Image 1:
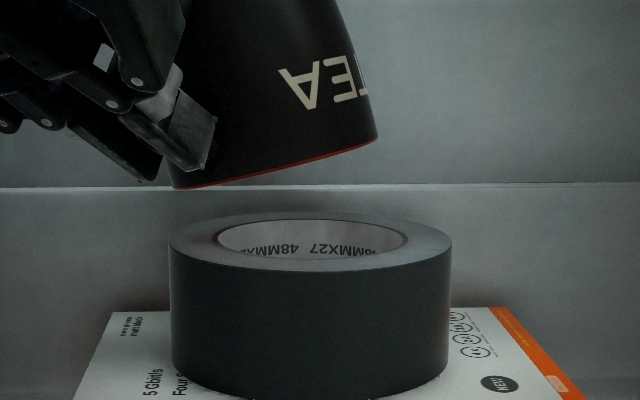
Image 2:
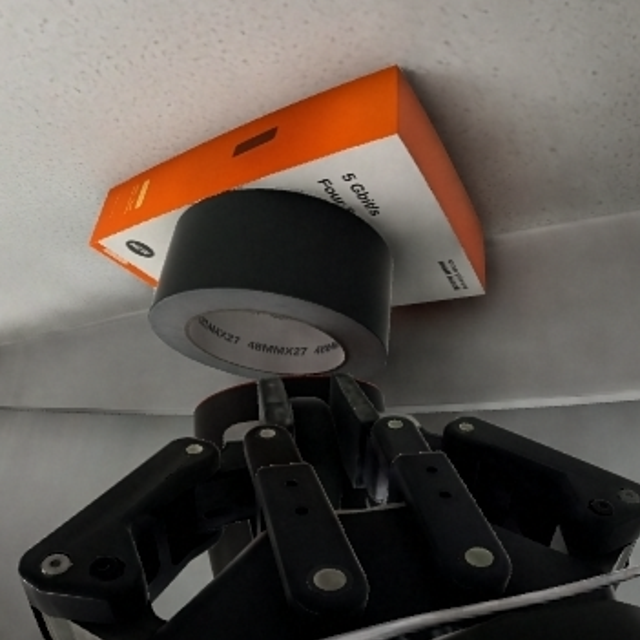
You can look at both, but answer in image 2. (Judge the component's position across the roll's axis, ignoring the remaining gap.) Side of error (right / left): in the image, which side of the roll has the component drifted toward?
Right
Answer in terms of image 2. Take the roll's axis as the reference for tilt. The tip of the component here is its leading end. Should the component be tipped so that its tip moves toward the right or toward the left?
Its tip should move toward the right.
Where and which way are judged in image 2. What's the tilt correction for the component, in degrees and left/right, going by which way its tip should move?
14.0° right
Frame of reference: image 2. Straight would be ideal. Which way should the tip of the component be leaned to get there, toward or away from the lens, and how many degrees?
Toward the lens, 4.7°
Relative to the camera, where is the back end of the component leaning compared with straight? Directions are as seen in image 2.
Toward the camera
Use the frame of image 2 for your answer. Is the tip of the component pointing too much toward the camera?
No
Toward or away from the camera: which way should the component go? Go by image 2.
Away from the camera
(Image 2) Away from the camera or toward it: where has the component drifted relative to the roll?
Toward it
